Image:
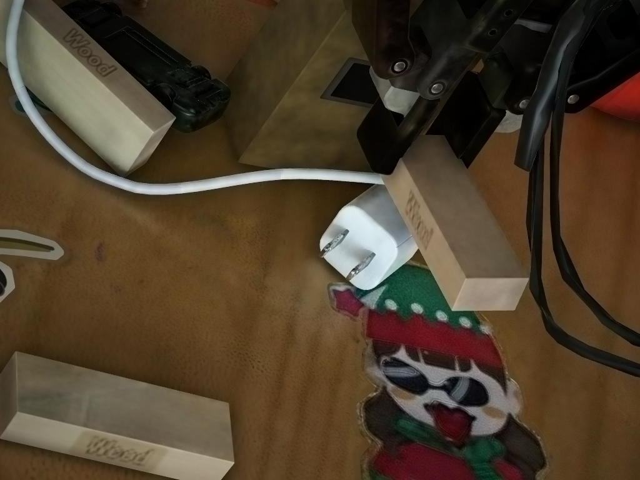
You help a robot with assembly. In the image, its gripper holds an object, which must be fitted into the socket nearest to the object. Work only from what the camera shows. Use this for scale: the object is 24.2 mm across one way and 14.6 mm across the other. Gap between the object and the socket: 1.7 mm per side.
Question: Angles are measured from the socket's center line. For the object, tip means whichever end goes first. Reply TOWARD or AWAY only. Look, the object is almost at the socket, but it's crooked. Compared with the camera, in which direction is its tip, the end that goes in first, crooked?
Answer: AWAY
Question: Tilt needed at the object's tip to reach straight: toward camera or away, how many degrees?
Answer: Toward, 6°
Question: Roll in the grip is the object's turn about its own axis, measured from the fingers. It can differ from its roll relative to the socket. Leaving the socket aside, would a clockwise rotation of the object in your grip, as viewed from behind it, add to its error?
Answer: No
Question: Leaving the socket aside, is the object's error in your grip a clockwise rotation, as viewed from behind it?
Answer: No
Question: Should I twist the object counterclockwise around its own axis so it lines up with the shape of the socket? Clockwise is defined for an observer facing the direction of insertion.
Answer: no
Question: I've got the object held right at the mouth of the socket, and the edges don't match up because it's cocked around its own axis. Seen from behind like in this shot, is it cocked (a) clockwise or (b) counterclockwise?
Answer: b
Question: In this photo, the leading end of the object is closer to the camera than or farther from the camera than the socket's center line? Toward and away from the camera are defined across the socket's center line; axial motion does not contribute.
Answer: farther
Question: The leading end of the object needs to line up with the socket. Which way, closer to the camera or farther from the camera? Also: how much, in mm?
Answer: 2 mm closer
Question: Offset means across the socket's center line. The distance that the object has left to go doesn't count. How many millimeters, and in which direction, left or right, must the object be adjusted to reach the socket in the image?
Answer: 5 mm, left
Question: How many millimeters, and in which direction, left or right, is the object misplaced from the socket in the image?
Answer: 5 mm, right
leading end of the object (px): [411, 150]
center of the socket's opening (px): [374, 85]
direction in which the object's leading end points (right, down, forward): [-0.33, -0.66, 0.68]
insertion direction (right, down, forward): [-0.22, -0.78, 0.59]
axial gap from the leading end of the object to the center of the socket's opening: 31 mm
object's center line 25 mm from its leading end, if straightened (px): [429, 205]
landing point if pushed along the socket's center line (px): [390, 84]
